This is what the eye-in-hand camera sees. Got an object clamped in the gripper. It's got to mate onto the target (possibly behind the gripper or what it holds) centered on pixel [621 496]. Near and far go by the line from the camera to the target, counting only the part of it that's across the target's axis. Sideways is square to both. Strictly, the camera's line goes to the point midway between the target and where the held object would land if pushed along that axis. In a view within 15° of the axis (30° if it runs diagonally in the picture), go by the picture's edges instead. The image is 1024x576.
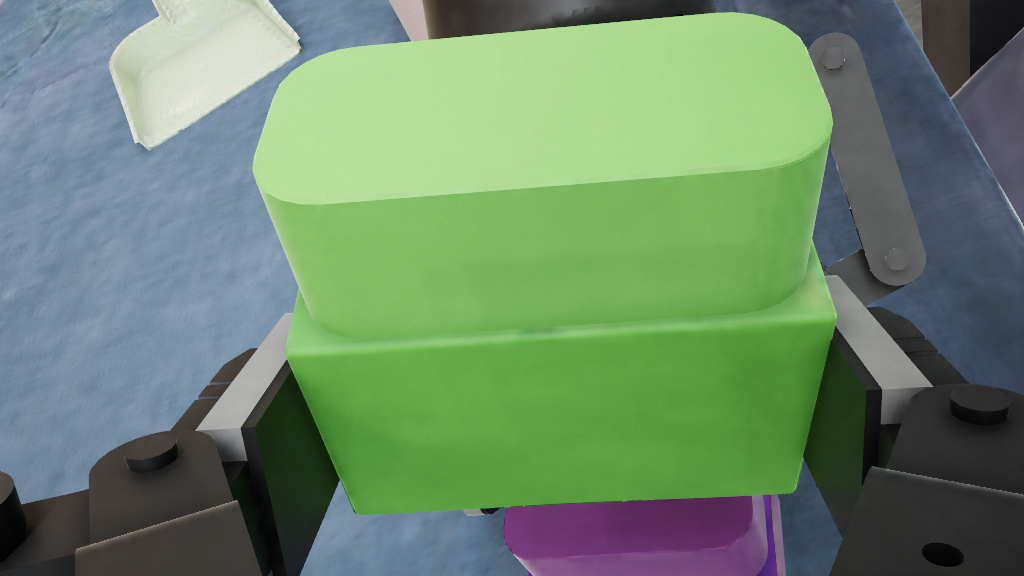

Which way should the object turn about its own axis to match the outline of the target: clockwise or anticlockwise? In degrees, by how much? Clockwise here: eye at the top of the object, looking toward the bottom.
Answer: 6° clockwise

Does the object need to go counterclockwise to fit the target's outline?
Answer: No

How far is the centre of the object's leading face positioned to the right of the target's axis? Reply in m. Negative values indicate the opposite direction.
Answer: 0.0063

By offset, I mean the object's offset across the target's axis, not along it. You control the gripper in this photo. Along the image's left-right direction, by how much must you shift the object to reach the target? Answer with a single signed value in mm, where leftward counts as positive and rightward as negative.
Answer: +6.3 mm

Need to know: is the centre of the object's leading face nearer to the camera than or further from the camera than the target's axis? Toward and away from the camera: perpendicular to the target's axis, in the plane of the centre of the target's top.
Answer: nearer

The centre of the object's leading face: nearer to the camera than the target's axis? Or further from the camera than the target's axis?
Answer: nearer

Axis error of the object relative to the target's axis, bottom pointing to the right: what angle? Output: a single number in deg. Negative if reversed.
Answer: -15

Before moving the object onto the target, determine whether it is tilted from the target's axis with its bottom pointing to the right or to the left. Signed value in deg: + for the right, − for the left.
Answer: -15

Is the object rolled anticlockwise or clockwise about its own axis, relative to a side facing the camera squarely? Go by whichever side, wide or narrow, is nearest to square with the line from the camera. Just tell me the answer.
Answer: clockwise

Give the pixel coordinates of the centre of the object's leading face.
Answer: [564, 336]

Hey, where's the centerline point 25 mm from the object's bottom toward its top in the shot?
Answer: [553, 227]

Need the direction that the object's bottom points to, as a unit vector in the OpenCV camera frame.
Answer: [0.11, 0.68, 0.72]

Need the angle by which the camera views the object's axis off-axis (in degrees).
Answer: 40

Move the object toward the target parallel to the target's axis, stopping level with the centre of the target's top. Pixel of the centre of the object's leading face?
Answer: [673, 531]

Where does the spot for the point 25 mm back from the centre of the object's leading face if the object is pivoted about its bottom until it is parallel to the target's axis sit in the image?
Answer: [510, 240]

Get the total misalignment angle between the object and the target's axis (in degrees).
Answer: 15
